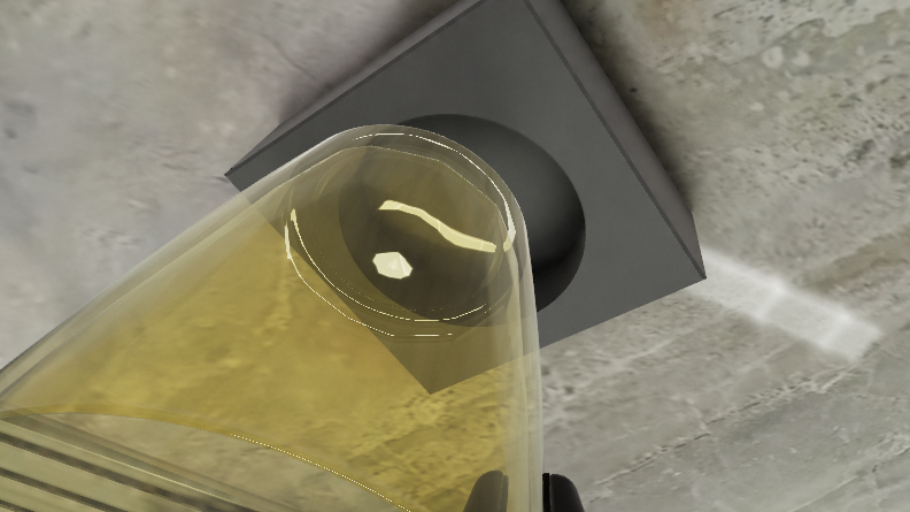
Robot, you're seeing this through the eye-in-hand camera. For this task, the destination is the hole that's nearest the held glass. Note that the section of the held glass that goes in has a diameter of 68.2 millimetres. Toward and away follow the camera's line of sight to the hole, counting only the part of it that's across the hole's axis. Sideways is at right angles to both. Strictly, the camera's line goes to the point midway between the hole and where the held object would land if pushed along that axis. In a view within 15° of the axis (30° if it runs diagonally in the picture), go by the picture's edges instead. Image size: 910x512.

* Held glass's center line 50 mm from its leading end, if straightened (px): (331, 384)
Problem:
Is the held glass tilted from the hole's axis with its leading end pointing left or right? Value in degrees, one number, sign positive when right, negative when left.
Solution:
-1
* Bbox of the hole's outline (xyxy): [338, 114, 585, 326]
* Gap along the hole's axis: 16 mm
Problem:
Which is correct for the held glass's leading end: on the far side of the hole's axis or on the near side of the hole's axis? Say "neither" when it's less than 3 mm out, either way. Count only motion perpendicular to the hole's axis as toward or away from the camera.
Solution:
Near side
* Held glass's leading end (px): (406, 234)
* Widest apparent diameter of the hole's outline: 252 px
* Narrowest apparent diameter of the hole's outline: 206 px
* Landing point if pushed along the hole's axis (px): (422, 201)
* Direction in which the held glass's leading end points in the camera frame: [0.11, -0.49, 0.86]
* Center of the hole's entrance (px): (460, 230)
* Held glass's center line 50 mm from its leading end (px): (333, 387)
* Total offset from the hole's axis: 13 mm
